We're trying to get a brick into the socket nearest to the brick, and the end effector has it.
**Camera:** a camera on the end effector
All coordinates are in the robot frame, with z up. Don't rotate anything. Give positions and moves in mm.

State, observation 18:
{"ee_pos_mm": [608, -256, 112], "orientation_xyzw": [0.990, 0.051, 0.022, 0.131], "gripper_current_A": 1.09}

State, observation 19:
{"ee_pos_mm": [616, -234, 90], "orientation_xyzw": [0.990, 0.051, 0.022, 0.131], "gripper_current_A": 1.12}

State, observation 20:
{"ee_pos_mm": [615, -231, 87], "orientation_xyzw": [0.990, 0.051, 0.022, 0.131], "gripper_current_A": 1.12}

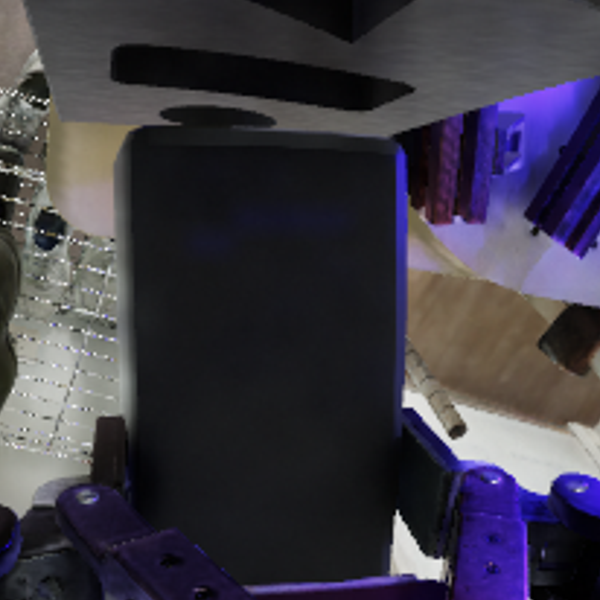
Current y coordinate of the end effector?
-231

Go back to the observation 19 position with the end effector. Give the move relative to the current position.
[1, -3, 3]

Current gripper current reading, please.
1.12 A
